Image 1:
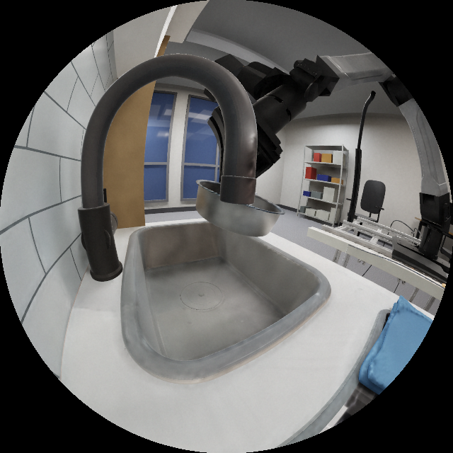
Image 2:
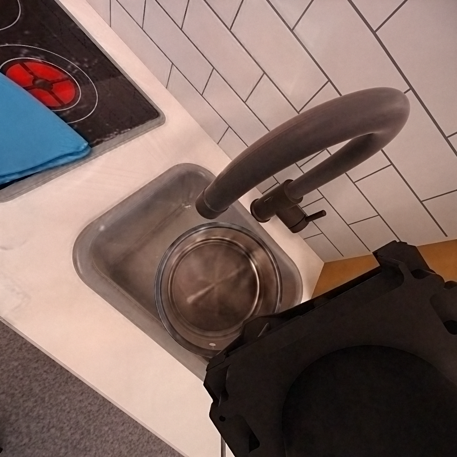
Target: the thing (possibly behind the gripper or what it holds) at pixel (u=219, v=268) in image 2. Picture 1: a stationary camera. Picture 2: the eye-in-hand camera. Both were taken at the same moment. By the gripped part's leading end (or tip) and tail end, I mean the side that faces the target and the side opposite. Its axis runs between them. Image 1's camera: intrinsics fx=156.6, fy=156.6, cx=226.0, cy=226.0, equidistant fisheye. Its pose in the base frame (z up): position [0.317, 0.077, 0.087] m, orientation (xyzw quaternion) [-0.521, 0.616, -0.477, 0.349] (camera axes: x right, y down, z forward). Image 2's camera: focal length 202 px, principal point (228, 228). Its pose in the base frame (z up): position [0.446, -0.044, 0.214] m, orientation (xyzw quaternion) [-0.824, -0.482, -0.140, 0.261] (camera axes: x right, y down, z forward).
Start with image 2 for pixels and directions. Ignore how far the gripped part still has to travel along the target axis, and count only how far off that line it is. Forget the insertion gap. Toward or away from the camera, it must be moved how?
Away from the camera
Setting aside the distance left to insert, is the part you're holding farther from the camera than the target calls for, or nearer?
Nearer
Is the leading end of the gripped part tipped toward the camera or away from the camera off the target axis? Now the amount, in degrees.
15° away
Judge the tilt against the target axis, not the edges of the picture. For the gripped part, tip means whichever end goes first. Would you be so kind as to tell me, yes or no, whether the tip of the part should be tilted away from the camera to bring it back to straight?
No
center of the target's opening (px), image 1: (205, 251)
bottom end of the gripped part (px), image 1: (232, 218)
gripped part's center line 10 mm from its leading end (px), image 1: (235, 210)
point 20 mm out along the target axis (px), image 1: (206, 235)
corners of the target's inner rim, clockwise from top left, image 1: (134, 228), (222, 220), (331, 281), (145, 373)
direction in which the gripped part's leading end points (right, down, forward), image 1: [-0.31, 0.88, 0.35]
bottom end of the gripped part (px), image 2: (216, 284)
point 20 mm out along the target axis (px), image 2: (227, 265)
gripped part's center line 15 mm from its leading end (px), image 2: (219, 284)
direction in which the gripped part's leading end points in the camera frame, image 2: [-0.25, 0.29, 0.92]
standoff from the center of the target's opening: 0.0374 m
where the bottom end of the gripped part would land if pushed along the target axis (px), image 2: (200, 287)
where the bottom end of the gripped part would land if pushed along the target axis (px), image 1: (230, 248)
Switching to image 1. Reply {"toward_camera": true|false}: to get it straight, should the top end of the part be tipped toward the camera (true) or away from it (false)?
{"toward_camera": false}
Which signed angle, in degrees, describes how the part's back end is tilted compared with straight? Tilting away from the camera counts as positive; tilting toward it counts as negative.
-4°
